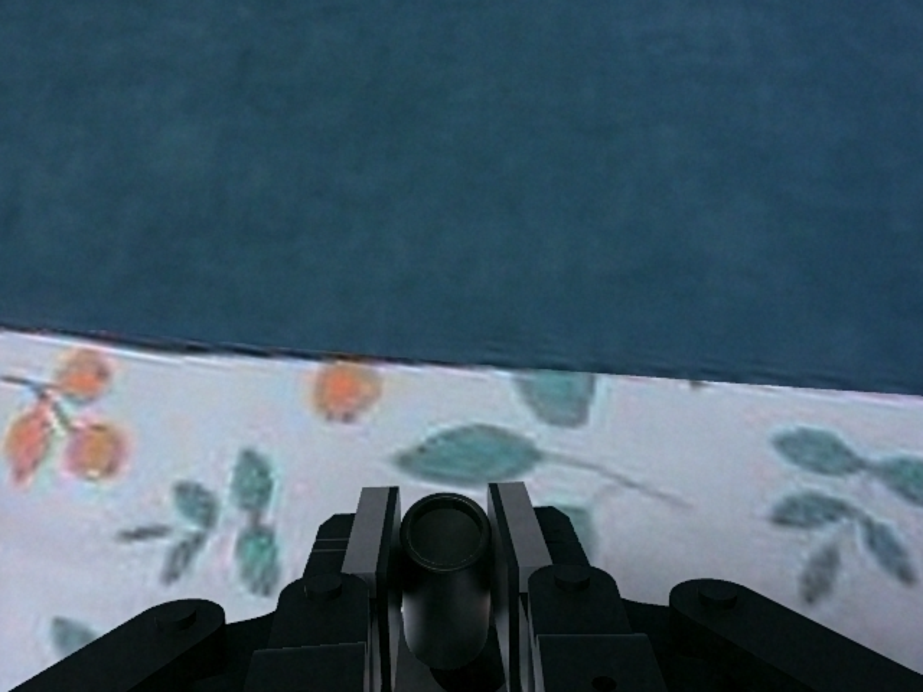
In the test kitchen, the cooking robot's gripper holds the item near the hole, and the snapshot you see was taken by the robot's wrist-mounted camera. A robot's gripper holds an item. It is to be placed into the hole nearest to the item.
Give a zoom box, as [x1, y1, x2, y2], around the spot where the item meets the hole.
[300, 392, 600, 692]
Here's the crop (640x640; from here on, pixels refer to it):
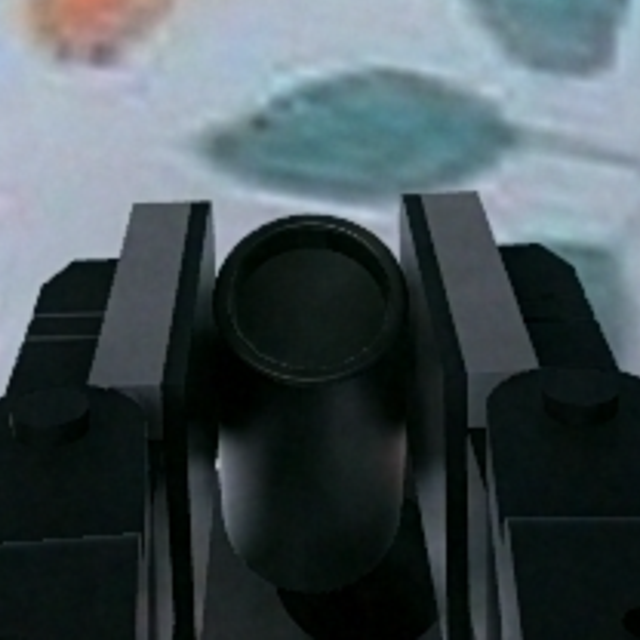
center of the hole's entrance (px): [363, 566]
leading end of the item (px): [312, 505]
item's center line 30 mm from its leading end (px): [311, 351]
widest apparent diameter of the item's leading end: 178 px
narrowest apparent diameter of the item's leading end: 170 px
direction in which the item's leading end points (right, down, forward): [-0.01, 0.69, 0.73]
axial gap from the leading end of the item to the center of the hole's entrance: 8.2 mm
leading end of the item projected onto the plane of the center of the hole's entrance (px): [311, 552]
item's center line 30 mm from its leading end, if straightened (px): [315, 308]
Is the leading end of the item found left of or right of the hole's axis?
left
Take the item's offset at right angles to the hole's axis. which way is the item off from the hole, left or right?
left
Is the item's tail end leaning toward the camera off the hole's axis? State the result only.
yes
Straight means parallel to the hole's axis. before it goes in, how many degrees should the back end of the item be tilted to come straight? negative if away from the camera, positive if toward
-8°
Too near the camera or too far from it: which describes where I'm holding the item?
Too far from it.
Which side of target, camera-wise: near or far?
Far.
